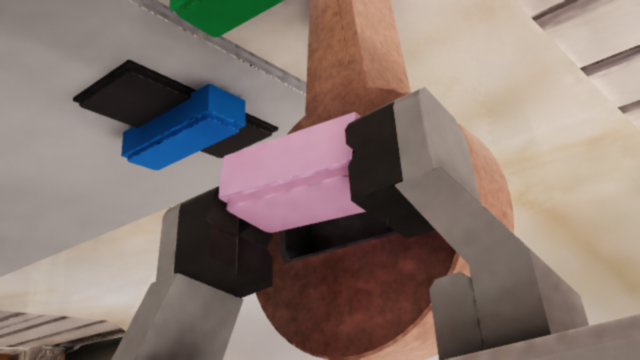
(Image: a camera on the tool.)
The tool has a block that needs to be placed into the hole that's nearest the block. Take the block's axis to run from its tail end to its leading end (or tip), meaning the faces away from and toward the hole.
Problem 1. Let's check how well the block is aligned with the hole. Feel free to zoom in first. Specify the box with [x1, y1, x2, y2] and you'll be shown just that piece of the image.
[150, 0, 500, 350]
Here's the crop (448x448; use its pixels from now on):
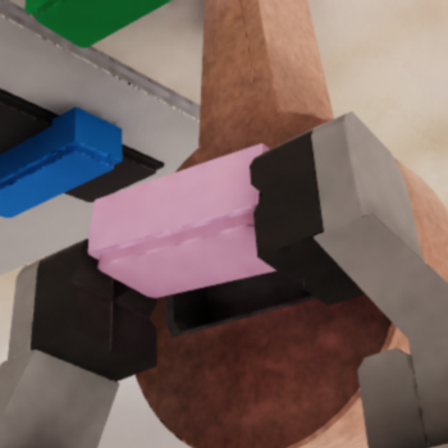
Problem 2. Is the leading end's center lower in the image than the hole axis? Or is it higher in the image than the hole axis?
Higher
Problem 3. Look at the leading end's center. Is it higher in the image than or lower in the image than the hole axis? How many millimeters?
Higher, 3.1 mm
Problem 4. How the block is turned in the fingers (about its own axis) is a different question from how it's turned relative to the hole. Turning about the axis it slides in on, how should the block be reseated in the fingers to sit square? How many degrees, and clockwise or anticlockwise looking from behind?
9 degrees anticlockwise
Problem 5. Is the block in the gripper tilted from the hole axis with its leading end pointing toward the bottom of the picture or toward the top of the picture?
Down
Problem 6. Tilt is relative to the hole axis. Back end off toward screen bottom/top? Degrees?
Toward screen top, 10°
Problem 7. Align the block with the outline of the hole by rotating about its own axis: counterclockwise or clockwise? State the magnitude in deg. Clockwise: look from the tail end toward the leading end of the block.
Counterclockwise, 2°
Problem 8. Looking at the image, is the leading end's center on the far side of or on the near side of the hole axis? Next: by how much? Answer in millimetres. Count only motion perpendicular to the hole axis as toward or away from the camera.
Near side, 4.0 mm
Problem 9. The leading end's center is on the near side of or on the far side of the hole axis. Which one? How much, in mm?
Near side, 4.0 mm
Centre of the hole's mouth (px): (244, 276)
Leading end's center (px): (232, 252)
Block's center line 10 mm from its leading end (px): (192, 225)
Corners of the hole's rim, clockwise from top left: (172, 264), (323, 212), (331, 290), (174, 333)
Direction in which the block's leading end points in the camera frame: [0.60, 0.42, 0.69]
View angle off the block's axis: 45°
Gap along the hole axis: 9.2 mm
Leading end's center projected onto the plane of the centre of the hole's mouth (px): (267, 265)
